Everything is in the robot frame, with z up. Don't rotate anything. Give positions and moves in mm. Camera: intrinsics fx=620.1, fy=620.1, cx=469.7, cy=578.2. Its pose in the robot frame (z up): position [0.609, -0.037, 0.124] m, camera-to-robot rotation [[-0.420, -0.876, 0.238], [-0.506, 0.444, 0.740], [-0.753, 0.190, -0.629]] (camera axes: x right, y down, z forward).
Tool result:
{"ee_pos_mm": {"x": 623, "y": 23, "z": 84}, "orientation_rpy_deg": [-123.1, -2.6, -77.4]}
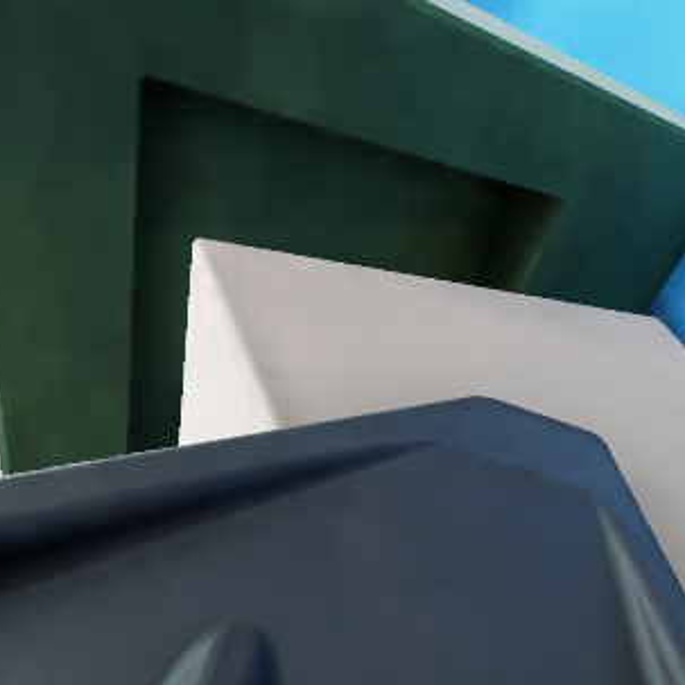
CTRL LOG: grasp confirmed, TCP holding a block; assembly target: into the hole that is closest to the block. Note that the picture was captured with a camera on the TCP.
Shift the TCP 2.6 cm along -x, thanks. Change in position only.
{"x": -26, "y": 0, "z": 0}
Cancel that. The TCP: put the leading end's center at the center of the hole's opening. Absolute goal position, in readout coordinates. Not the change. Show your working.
Now at {"x": 623, "y": 23, "z": 84}
Move by {"x": 23, "y": 2, "z": -1}
x: 623 + 23 = 646
y: 23 + 2 = 25
z: 84 - 1 = 83
Answer: {"x": 646, "y": 25, "z": 83}
